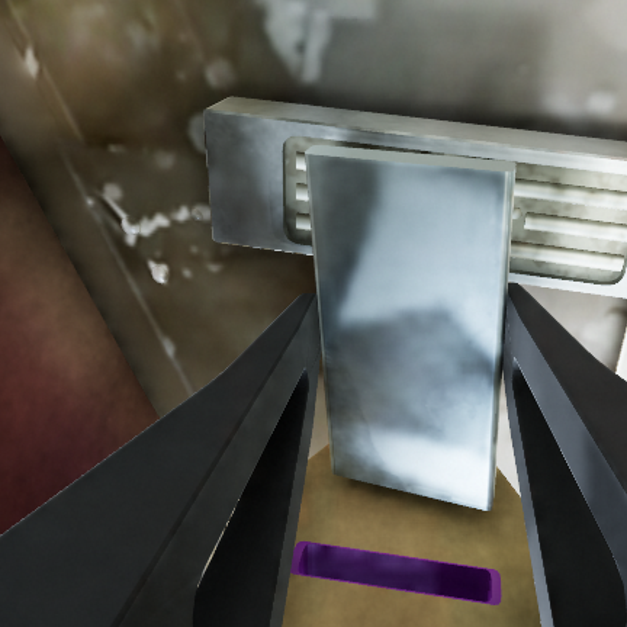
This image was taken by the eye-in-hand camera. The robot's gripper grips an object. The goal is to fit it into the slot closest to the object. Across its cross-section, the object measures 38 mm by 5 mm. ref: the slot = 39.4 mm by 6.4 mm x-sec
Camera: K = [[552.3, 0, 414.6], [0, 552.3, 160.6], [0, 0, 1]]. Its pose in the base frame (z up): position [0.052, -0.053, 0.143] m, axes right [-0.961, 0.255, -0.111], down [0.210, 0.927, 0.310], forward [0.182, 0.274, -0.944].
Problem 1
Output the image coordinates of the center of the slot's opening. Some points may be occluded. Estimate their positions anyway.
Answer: (394, 571)

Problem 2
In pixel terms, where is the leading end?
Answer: (410, 482)

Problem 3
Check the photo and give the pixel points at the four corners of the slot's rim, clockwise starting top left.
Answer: (305, 542), (491, 570), (492, 603), (296, 573)

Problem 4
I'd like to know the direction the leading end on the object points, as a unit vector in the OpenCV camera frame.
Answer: [0.01, 0.93, 0.36]

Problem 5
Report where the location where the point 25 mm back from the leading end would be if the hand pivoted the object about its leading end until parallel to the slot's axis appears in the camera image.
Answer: (416, 394)

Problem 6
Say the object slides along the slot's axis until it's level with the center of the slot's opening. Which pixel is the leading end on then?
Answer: (409, 499)

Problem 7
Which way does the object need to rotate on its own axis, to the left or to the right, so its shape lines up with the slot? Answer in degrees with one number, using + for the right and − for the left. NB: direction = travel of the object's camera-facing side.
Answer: 8.3

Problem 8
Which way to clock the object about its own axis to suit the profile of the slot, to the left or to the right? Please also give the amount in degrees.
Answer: 8.3 degrees right

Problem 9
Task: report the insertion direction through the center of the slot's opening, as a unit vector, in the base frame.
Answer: [0.31, 0.95, 0.00]

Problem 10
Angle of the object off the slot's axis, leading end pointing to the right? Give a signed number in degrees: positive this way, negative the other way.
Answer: 3.3

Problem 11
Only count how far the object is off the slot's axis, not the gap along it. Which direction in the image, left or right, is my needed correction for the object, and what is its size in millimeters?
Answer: Left, 2.3 mm

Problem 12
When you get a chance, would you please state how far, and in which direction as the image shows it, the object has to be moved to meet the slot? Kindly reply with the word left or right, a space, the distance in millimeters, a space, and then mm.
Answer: left 2.3 mm

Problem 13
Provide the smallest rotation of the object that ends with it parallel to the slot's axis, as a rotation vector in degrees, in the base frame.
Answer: [3, -1, -3]

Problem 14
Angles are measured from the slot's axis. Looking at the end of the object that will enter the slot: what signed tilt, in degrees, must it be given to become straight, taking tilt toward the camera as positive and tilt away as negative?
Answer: 2.9°

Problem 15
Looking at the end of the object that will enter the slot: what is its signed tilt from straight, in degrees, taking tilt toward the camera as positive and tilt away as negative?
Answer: -2.9°

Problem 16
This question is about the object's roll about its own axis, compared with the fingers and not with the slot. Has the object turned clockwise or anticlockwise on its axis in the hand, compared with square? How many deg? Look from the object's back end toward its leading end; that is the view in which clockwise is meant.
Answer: 14.9 degrees clockwise

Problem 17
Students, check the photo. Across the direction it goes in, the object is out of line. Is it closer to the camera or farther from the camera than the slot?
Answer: Farther

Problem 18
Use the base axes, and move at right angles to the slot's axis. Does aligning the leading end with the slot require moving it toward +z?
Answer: yes

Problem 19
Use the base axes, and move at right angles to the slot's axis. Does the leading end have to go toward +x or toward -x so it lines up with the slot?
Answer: +x
